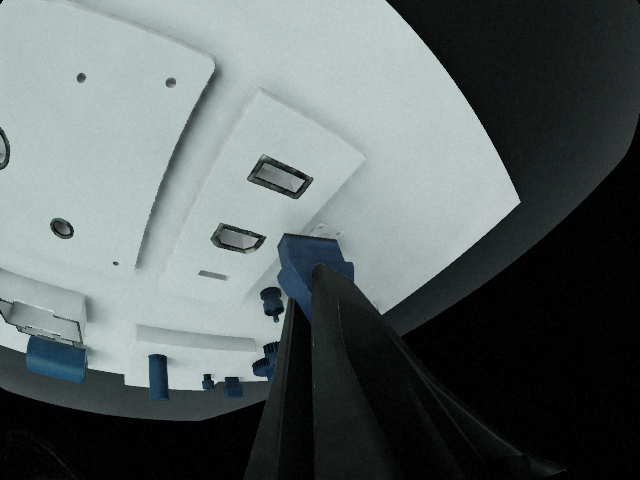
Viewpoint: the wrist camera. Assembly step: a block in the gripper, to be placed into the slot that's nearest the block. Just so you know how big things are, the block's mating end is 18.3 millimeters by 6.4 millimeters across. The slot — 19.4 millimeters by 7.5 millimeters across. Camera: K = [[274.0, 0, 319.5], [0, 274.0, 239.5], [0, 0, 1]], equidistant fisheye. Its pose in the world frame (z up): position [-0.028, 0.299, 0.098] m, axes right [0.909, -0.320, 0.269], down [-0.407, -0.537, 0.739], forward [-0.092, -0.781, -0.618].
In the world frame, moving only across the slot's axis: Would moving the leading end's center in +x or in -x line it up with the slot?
-x
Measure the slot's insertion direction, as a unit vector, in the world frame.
[0.00, 0.00, -1.00]
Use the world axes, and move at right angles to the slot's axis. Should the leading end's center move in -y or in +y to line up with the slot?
+y
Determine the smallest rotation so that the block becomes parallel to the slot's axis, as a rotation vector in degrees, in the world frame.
[-1, 1, 0]
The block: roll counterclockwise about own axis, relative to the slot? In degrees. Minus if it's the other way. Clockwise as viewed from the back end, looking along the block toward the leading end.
12
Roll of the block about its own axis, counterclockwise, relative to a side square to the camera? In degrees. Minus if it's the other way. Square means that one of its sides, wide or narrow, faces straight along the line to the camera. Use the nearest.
-36
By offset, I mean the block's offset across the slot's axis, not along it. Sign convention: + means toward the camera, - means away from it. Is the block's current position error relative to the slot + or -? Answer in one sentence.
The error is -.
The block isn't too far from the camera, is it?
Yes, it is.
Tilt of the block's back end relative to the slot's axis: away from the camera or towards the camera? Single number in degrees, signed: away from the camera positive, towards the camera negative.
2
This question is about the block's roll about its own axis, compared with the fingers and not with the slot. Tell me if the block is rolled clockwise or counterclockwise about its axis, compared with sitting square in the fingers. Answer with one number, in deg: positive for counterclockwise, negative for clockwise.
12
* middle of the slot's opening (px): (281, 179)
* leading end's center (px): (307, 242)
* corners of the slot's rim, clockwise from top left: (264, 162), (306, 181), (295, 194), (254, 177)
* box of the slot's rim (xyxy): [254, 162, 306, 194]
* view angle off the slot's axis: 37°
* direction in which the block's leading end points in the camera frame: [-0.26, -0.76, 0.60]
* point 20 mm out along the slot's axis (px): (291, 214)
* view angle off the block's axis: 53°
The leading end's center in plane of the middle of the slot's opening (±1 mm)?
no
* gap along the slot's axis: 30.5 mm
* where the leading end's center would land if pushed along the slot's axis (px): (288, 184)
